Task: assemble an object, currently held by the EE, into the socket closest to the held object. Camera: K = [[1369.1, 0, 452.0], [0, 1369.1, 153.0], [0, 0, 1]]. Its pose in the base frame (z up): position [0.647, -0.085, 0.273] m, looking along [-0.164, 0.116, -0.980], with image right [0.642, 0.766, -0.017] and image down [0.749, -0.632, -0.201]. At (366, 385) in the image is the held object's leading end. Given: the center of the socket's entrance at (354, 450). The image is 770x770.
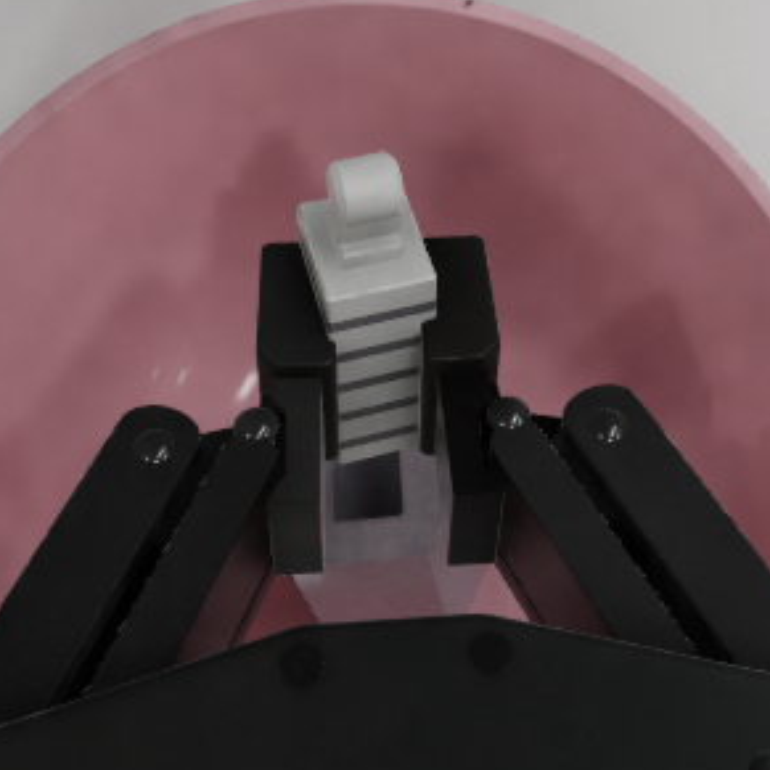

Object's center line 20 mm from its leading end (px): (365, 285)
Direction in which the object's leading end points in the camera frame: [-0.04, 0.69, 0.73]
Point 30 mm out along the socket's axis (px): (322, 363)
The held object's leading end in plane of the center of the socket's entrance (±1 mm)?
No
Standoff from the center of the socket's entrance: 39 mm
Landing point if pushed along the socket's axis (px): (401, 496)
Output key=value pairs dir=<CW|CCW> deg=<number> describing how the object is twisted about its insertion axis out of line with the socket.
dir=CCW deg=13
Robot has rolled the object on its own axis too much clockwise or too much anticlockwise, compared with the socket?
anticlockwise
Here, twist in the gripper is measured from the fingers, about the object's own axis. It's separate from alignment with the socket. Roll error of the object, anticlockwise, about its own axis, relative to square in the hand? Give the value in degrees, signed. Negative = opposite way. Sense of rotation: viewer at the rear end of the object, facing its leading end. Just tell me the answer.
13
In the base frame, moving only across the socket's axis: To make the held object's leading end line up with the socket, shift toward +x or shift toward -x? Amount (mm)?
10 mm -x
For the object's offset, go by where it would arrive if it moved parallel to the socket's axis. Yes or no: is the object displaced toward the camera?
Yes
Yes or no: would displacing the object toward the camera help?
No
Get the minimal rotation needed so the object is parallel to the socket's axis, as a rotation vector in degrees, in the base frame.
[11, 3, 3]
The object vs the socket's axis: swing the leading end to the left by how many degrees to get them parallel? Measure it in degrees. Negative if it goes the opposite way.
-10
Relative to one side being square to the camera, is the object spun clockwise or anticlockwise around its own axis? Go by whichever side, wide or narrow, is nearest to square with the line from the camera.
Anticlockwise
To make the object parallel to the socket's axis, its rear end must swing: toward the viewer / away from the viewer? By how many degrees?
7 degrees toward
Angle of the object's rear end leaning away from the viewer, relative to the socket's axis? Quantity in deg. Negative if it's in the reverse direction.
7
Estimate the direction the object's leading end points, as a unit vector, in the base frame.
[0.37, -0.38, -0.85]
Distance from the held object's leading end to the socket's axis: 10 mm
